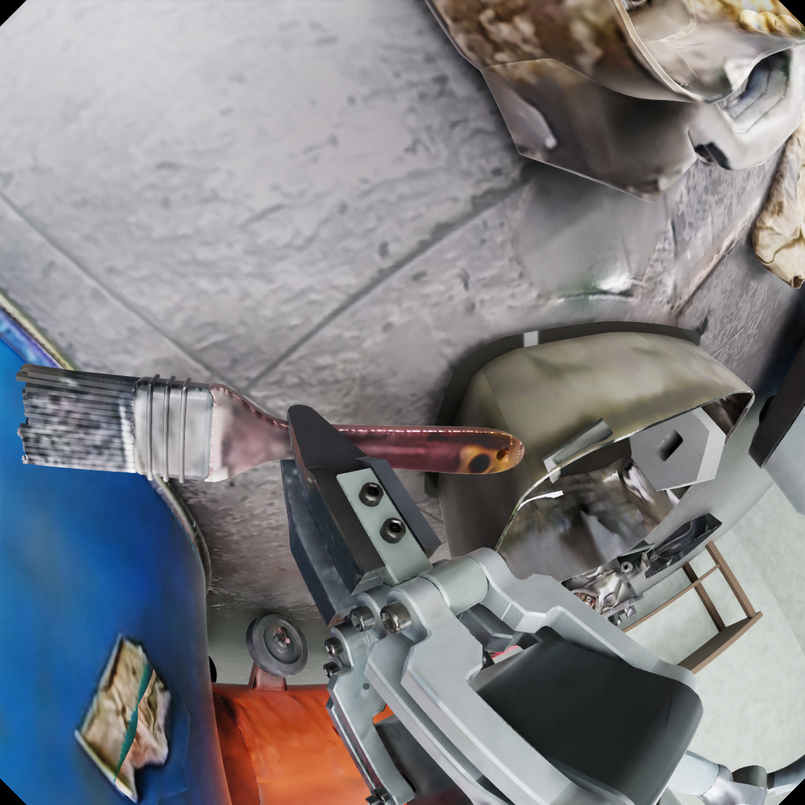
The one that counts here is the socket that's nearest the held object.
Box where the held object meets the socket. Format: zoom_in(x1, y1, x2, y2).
zoom_in(290, 300, 710, 720)
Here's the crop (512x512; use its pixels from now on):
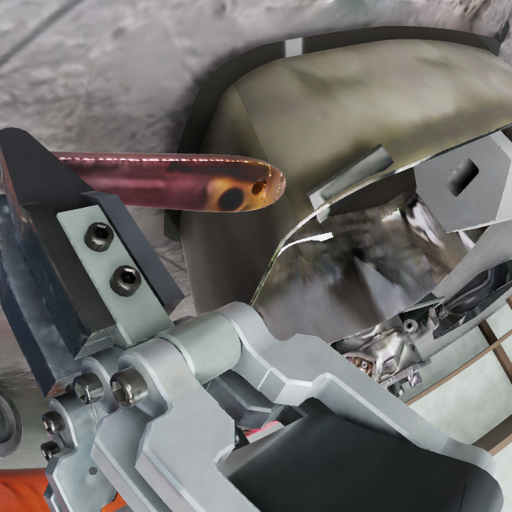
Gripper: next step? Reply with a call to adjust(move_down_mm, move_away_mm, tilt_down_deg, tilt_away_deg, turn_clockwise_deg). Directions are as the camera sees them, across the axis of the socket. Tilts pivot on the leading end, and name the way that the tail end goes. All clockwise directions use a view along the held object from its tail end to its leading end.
adjust(-9.9, 0.4, -1, 0, 23)
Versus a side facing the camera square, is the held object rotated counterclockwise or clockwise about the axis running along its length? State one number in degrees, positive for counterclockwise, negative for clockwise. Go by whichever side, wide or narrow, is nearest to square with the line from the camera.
-23
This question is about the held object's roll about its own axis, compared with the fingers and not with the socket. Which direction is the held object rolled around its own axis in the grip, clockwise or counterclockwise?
Counterclockwise
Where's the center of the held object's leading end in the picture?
(279, 185)
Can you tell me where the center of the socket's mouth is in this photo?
(461, 177)
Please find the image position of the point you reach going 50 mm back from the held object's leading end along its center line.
(157, 180)
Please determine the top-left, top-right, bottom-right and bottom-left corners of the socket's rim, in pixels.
(467, 155), (480, 170), (455, 198), (443, 183)
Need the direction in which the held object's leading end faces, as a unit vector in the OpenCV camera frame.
[0.89, 0.10, 0.45]
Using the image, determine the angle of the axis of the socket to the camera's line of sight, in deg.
23 degrees
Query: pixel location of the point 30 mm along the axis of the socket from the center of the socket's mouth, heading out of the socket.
(442, 175)
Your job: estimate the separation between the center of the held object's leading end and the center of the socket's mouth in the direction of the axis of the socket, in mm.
163.4 mm
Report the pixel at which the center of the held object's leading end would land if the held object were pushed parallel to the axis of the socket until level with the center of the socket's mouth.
(460, 193)
